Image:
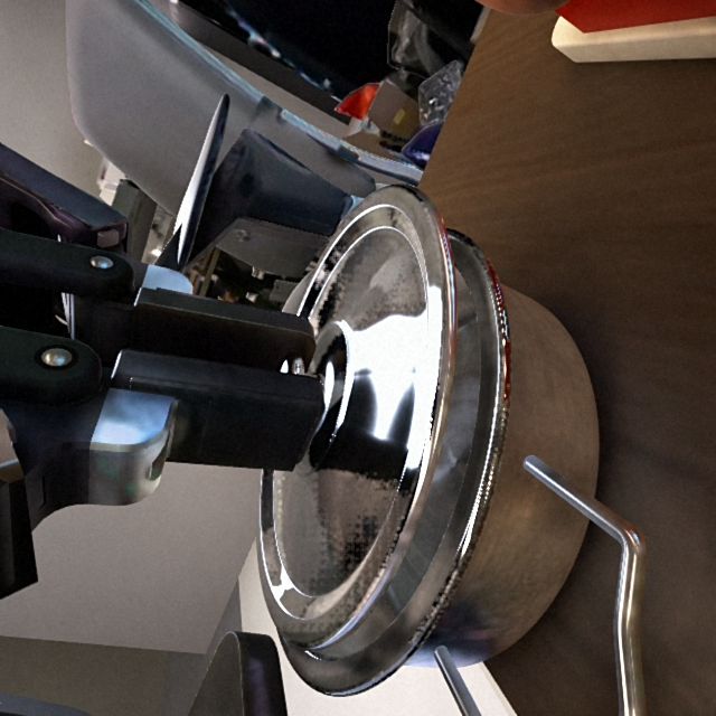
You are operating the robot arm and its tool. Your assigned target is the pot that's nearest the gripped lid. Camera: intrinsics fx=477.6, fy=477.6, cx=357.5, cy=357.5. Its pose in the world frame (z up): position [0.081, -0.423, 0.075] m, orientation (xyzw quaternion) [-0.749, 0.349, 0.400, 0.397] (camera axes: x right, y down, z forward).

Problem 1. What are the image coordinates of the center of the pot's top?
[349, 431]
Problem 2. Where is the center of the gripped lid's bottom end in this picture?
[331, 400]
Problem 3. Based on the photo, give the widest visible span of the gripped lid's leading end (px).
473 px
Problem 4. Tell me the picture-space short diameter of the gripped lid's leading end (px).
175 px
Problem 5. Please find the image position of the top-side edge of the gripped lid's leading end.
[376, 199]
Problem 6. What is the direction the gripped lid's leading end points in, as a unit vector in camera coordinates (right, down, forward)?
[0.90, 0.24, 0.37]
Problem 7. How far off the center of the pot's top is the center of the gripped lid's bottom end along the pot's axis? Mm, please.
6.5 mm
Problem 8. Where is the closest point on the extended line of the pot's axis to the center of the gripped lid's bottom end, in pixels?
[323, 424]
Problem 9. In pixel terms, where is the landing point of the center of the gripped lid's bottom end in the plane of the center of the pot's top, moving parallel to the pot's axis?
[356, 408]
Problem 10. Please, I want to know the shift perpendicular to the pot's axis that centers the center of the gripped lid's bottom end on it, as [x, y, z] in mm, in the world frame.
[-5.0, -2.5, 0.0]
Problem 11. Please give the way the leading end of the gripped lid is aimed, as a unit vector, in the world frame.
[0.07, 0.04, -1.00]
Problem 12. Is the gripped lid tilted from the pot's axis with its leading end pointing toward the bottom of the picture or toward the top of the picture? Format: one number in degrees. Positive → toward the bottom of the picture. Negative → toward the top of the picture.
-5
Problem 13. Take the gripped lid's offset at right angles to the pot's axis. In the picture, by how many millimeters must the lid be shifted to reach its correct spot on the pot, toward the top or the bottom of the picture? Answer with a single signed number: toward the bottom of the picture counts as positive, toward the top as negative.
+5.6 mm
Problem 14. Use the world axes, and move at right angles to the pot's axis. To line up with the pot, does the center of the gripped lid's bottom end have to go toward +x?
No
